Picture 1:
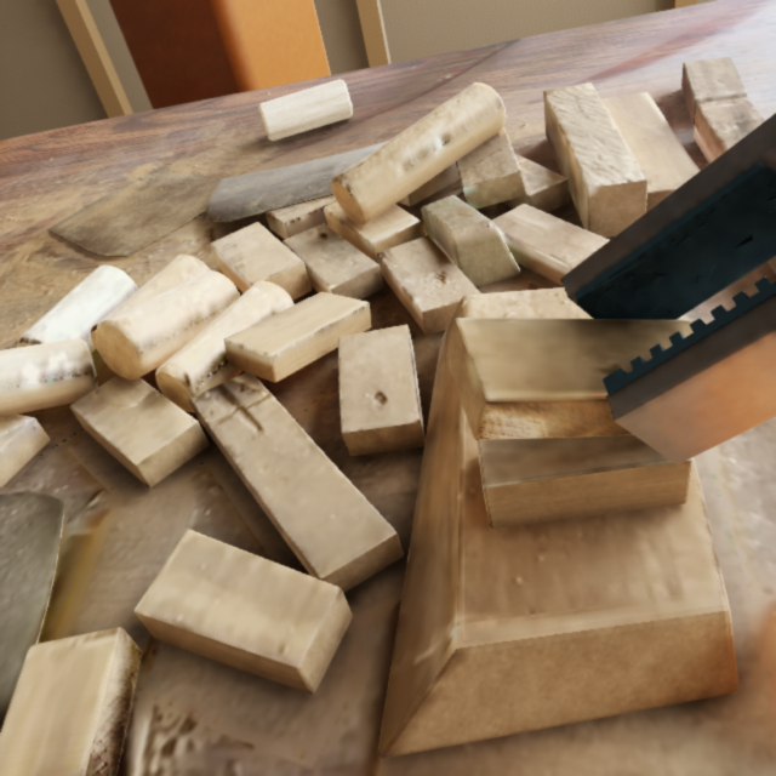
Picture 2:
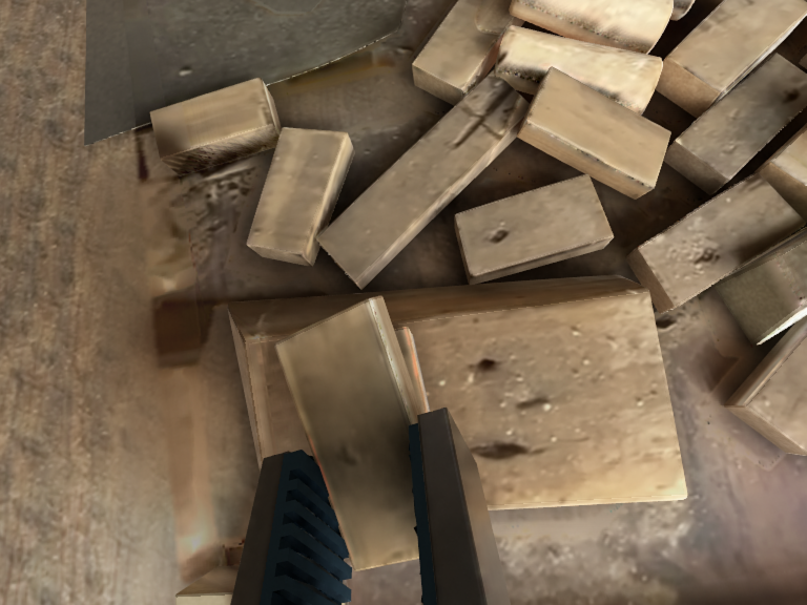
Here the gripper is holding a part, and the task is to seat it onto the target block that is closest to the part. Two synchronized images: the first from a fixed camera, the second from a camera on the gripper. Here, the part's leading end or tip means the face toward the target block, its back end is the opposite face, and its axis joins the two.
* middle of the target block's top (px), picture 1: [575, 433]
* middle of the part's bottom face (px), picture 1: [575, 396]
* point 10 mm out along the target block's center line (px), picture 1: [574, 400]
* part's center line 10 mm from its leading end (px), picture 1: [589, 364]
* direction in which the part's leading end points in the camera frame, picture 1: [-0.10, 0.66, 0.75]
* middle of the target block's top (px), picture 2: [379, 417]
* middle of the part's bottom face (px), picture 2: [374, 419]
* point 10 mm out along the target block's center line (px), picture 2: [372, 418]
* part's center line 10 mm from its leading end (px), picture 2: [362, 435]
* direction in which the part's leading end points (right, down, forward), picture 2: [0.17, -0.07, 0.98]
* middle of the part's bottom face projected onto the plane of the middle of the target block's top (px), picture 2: [381, 418]
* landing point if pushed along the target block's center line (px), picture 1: [576, 431]
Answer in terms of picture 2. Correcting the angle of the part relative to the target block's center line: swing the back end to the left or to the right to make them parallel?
right
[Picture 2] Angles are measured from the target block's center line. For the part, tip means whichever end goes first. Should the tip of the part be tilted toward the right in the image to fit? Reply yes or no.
no
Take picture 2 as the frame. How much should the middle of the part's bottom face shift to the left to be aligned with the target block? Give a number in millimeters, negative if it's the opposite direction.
0.5
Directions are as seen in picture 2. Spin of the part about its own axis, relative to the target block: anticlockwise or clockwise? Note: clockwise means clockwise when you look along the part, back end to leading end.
anticlockwise
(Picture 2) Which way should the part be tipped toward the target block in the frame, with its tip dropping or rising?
dropping
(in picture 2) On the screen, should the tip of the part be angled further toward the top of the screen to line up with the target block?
No
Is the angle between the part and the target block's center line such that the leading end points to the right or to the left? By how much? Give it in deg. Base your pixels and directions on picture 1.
left, 17.4 degrees
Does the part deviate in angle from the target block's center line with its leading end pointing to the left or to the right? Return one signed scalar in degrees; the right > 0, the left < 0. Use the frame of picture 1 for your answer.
-17.4
